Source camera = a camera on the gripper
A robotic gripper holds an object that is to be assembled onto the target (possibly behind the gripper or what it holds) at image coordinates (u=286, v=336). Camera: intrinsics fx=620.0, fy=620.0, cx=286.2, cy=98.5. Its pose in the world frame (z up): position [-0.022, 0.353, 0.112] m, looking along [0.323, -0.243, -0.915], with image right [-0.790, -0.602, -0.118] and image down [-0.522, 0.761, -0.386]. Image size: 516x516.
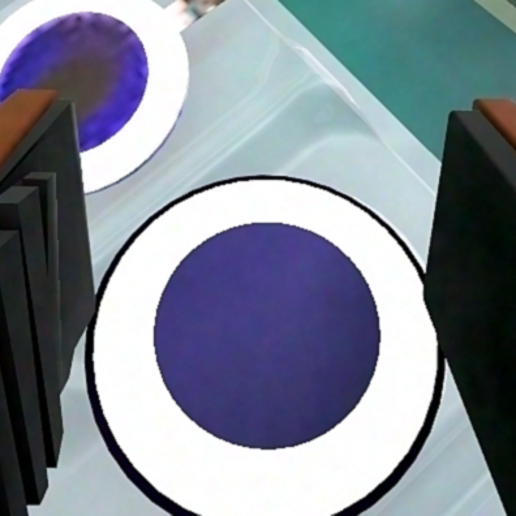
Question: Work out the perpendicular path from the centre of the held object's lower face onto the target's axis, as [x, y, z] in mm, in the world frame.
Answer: [-0.4, -0.1, 0.0]

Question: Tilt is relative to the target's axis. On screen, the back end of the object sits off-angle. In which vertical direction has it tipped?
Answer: Up

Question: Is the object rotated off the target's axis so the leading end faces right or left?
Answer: left

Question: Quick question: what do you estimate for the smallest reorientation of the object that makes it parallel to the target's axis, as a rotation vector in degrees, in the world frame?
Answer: [-20, -2, 0]

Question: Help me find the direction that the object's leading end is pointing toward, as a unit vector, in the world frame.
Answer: [-0.04, 0.34, -0.94]

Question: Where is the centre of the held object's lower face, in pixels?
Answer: [267, 330]

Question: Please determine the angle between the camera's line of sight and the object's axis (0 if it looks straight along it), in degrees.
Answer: 20

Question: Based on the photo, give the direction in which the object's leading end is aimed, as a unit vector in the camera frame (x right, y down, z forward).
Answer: [-0.06, 0.65, 0.76]

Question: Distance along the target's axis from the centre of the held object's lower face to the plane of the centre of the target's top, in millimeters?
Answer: Unclear from nearly end-on: probably 9 to 20 mm. A side view would settle it.

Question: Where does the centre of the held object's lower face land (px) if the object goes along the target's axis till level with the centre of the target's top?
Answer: [283, 335]

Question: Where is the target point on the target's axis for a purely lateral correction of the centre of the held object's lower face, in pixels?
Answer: [270, 331]
